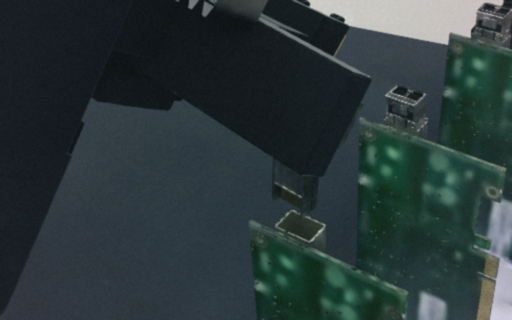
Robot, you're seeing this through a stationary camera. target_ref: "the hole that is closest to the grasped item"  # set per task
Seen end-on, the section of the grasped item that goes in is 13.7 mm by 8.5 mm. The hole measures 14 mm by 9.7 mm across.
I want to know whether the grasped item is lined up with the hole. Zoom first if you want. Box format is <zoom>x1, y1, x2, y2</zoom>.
<zoom>250, 150, 370, 270</zoom>
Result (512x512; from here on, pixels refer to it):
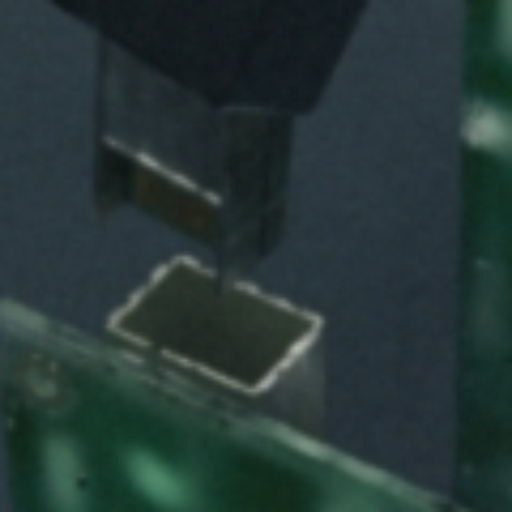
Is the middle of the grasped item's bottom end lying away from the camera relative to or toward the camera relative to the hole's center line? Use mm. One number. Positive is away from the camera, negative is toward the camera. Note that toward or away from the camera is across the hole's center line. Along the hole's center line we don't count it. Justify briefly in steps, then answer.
Lower end at (186, 237), hole at (214, 324)
Gap along the axis ≈ 7.9 mm
Pushed straight in, it lands at (189, 310)
Its miss has a component of 15.3 px away from the camera
Scale that way ≈ 8.28 px/mm
Offset = 15.3 / 8.28 = 1.8 mm
Final answer: 1.8
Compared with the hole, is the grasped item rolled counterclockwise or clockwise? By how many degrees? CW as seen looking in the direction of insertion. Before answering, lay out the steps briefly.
Across its lower end, its midline runs from (120, 199) to (254, 276)
Matched to the hole, that would run from (117, 202) to (256, 273)
So it's rolled about 3° clockwise
Final answer: Clockwise, 3°
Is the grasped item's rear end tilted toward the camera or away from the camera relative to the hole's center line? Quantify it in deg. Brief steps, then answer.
Lower end at (186, 237)
10 mm back along its center line: (191, 146)
If it were straight, that would be at (182, 142)
The difference has a component of 3.9 px toward the camera
At about 8.11 px/mm, that's 3.9 / 8.11 = 0.5 mm
Its rear end leans asin(0.5 / 10) = 3° that way, so its lower end points away from the camera
Final answer: Toward, 3°
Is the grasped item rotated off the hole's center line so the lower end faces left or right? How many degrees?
Left, 4°
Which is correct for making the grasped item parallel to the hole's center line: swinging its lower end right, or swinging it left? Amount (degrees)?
Right, 4°
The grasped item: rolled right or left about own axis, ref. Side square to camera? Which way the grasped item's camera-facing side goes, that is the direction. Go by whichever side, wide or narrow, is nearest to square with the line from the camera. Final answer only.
Left
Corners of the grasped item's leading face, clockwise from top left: (87, 227), (152, 172), (285, 248), (221, 305)
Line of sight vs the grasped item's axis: 46°
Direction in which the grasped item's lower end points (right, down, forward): [-0.01, 0.75, 0.66]
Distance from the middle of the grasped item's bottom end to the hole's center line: 2.7 mm
